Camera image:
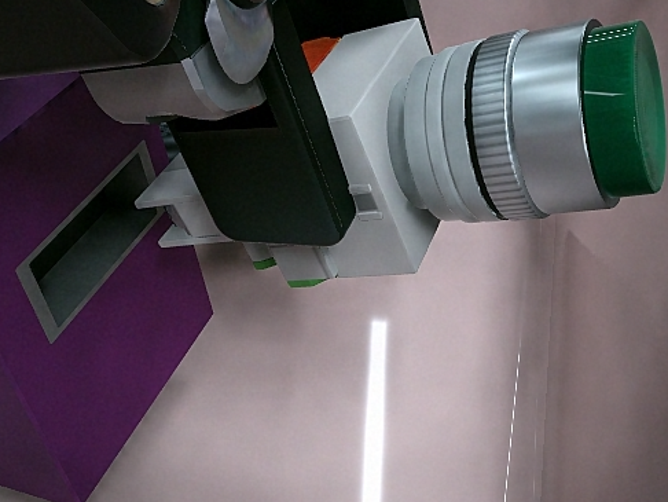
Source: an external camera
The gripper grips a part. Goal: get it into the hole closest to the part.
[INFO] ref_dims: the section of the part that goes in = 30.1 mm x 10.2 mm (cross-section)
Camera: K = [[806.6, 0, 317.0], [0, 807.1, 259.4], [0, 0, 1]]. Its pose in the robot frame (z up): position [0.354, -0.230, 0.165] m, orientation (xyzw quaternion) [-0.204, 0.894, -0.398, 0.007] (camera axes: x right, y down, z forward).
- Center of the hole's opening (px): (100, 235)
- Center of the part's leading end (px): (188, 177)
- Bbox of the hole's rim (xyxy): [28, 152, 157, 328]
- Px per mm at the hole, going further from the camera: 3.4
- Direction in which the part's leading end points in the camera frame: [-0.84, 0.06, 0.54]
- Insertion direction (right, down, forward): [-0.92, -0.14, 0.36]
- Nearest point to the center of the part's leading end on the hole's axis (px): (152, 244)
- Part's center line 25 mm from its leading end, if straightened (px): (310, 191)
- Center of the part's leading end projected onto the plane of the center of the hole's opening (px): (138, 171)
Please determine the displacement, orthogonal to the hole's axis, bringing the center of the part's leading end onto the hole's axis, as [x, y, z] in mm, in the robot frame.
[-1.3, 15.3, -4.2]
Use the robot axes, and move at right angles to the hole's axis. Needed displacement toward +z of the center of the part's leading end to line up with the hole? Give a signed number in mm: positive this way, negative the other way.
-4.2
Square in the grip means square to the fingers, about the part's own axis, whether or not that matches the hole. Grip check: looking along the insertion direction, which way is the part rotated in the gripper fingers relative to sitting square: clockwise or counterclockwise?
Clockwise
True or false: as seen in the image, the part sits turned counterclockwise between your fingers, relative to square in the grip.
False
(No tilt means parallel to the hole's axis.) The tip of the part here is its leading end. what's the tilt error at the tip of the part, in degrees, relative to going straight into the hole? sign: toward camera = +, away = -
-11.3°
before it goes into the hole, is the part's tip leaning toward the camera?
no
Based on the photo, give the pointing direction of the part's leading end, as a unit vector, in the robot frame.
[0.84, -0.03, -0.54]
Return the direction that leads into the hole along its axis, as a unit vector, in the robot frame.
[0.96, 0.00, -0.29]
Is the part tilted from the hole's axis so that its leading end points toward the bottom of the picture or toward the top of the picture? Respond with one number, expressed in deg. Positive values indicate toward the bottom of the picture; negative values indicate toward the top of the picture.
11.1
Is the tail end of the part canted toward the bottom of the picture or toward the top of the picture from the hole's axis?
Up
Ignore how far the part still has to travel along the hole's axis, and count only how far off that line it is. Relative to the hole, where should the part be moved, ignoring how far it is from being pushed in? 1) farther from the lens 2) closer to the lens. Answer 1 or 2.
2
